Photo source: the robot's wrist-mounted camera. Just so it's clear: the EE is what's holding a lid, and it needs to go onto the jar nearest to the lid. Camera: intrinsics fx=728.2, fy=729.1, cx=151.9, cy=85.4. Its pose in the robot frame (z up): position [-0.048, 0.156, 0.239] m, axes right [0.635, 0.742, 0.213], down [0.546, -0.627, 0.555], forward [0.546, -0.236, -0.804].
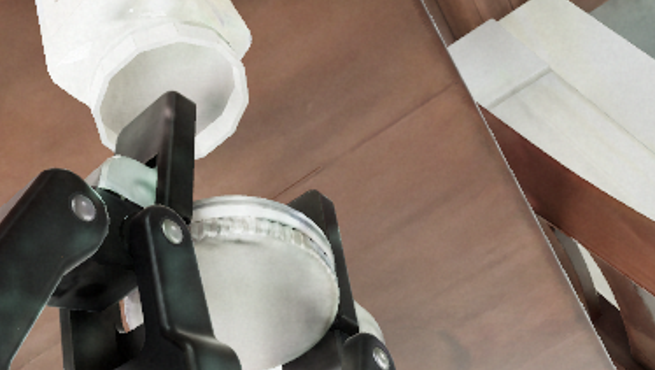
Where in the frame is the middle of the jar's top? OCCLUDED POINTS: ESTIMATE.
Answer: (172, 105)

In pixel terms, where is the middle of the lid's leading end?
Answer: (226, 274)

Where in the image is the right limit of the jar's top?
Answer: (246, 76)

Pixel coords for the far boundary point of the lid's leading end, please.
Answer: (251, 340)

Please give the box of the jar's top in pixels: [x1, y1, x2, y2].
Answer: [94, 37, 248, 167]

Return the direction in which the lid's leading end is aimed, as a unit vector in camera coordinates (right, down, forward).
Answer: [-0.01, -0.54, 0.84]

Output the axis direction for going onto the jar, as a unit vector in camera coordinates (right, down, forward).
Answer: [-0.21, -0.56, 0.80]

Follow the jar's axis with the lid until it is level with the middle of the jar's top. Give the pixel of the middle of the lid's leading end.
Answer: (180, 155)

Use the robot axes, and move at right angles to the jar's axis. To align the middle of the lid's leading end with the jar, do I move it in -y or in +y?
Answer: +y

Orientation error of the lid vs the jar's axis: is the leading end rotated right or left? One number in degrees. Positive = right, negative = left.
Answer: +11

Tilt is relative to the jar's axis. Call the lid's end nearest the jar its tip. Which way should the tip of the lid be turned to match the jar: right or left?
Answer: Left

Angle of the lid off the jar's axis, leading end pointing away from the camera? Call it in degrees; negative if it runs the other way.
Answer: +6

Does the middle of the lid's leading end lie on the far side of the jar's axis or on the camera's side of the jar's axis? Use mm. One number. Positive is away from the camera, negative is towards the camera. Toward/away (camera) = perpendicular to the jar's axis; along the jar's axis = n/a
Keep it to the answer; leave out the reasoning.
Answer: +16

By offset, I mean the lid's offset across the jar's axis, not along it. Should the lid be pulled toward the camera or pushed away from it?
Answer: pulled

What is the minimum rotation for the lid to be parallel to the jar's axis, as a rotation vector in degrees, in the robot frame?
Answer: [-8, 9, 0]

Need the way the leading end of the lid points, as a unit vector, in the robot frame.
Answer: [0.16, 0.13, -0.98]
